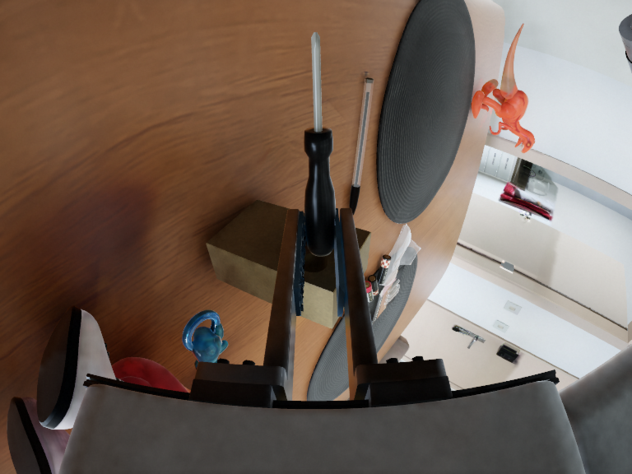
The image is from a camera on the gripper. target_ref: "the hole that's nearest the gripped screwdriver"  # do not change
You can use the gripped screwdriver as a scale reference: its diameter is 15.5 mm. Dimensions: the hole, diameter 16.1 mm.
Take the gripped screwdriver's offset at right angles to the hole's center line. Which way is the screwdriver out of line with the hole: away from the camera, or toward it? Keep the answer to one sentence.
It is out of line toward the camera.
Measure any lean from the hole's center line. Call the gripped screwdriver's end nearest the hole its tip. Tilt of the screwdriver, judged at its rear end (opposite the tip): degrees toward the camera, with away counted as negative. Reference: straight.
-2.6°
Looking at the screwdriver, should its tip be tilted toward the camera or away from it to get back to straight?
away
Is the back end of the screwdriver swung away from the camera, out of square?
Yes
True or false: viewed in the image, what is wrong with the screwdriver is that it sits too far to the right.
True
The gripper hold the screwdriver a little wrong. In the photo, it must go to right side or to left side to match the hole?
Left side
